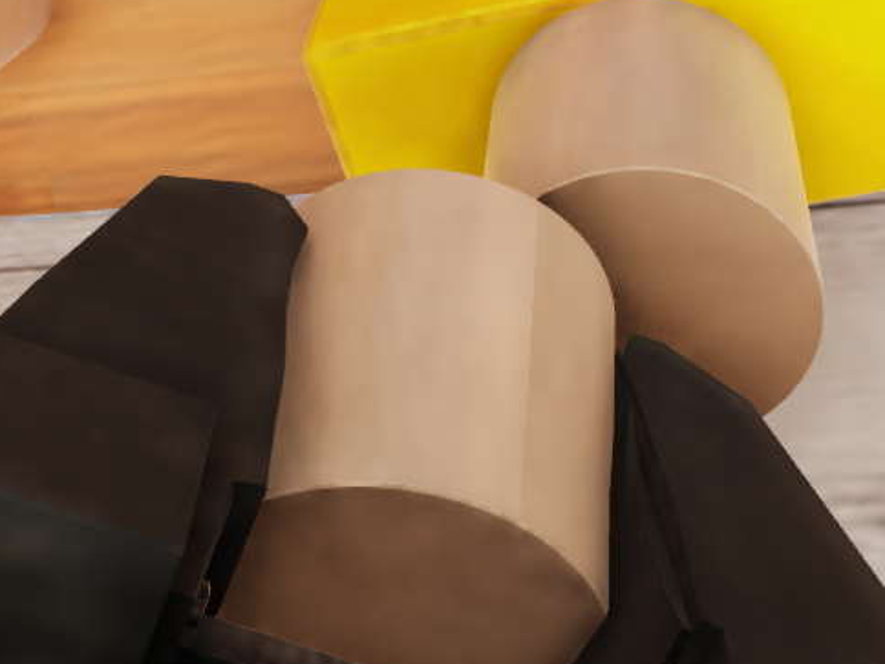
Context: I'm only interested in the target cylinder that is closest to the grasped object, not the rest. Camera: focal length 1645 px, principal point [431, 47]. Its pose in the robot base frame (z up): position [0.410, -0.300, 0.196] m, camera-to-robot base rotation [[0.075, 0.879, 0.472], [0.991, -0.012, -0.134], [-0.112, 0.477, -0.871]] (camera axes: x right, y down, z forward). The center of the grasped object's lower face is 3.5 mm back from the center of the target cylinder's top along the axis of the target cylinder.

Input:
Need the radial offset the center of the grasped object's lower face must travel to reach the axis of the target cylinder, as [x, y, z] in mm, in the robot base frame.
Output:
[3.4, 16.6, 0.0]

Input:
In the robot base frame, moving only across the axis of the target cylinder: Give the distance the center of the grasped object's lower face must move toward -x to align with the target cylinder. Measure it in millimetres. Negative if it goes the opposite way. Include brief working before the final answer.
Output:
Move to the right ≈ 16.9 mm, along [0.12, 0.99, 0.00]
Move away from the viewer ≈ 1.5 mm, along [0.99, -0.12, 0.00]
x: 16.9 × 0.12 + 1.5 × 0.99 = 3.5 mm
Final answer: -3.5

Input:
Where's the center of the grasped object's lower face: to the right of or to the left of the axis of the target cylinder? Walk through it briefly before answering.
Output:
Leading end at [431, 309], target cylinder at [644, 318]
Gap along the axis ≈ 3.5 mm
Pushed straight on, it lands at [436, 282]
Its miss has a component of 210.4 px to the left
Scale that way ≈ 12.45 px/mm
Offset = 210.4 / 12.45 = 16.9 mm
Final answer: left

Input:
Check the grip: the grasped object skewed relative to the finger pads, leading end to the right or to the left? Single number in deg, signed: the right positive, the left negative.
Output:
-1

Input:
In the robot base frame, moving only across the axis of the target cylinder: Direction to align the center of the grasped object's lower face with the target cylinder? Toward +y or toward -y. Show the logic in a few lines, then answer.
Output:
Move to the right ≈ 16.9 mm, along [0.12, 0.99, 0.00]
Move away from the viewer ≈ 1.5 mm, along [0.99, -0.12, 0.00]
y: 16.9 × 0.99 + 1.5 × -0.12 = 16.6 mm
Final answer: +y

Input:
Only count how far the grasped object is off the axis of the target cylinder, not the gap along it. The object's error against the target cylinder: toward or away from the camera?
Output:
Toward

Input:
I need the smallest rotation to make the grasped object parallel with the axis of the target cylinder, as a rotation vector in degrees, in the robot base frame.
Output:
[0, -6, 0]

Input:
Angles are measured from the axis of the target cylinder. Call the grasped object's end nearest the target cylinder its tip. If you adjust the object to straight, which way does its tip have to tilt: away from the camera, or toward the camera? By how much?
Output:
Away from the camera, 6 degrees

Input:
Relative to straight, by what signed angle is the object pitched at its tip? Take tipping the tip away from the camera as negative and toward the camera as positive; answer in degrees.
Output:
+6°

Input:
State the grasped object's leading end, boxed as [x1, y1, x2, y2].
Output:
[252, 165, 615, 435]

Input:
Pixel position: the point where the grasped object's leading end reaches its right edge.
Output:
[614, 325]

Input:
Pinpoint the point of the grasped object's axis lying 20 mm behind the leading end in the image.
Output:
[403, 511]
